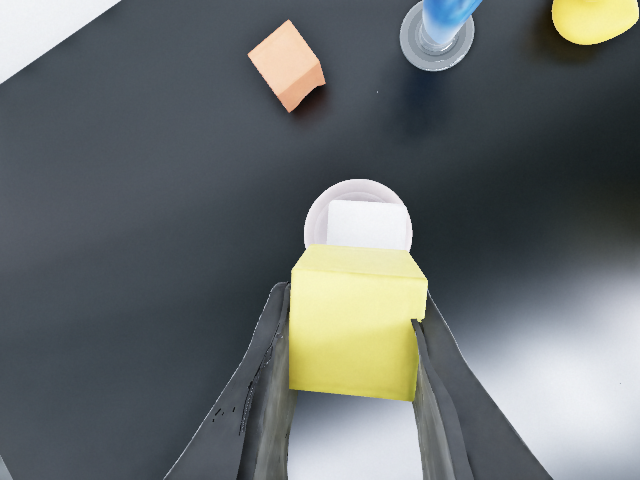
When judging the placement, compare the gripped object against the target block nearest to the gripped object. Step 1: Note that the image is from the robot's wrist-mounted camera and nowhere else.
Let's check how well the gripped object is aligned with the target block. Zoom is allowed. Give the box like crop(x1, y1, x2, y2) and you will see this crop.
crop(260, 130, 560, 430)
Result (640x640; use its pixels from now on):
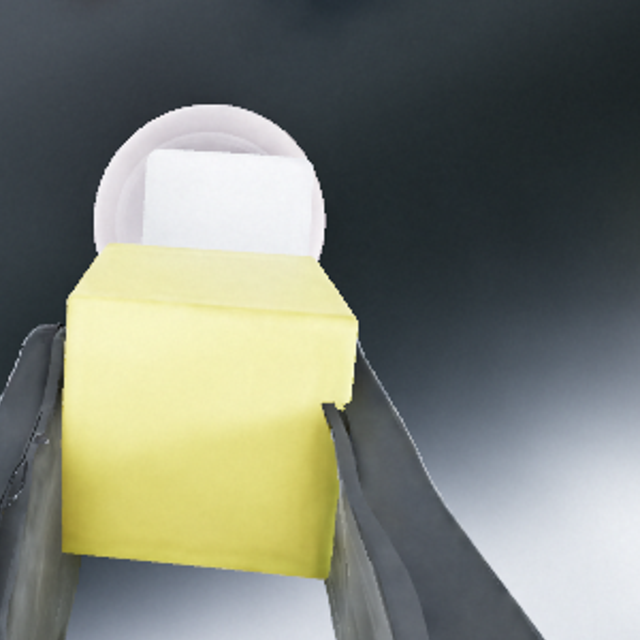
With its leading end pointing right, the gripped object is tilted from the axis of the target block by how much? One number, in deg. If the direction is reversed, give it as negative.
-1
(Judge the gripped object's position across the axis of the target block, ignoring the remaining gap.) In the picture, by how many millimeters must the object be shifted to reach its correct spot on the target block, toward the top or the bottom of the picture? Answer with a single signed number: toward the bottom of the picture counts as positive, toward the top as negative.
-17.6 mm
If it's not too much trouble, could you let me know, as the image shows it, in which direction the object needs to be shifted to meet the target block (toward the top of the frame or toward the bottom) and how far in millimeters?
Toward the top of the frame, 17.6 mm
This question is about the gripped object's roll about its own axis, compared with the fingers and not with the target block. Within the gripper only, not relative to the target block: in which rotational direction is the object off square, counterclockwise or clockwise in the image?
Clockwise
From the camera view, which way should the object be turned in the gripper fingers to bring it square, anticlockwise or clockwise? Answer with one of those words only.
anticlockwise
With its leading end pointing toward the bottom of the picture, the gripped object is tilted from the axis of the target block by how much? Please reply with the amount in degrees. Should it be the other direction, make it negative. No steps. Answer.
-7
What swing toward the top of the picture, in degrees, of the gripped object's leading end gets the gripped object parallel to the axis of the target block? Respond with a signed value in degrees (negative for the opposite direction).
-7
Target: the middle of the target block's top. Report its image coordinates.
[225, 235]
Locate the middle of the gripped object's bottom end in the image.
[202, 348]
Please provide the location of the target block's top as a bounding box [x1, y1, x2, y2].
[139, 151, 315, 320]
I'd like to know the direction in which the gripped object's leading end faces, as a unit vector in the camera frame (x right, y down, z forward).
[0.11, -0.19, 0.98]
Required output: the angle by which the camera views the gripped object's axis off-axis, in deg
20°
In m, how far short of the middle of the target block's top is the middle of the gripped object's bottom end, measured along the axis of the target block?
Hard to tell from nearly end-on: about 0.0170 to 0.0320 m. A side view would help.
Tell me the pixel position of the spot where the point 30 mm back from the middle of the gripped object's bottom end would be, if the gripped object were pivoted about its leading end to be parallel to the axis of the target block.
[197, 402]
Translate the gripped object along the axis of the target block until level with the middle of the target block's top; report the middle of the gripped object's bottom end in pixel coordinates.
[204, 321]
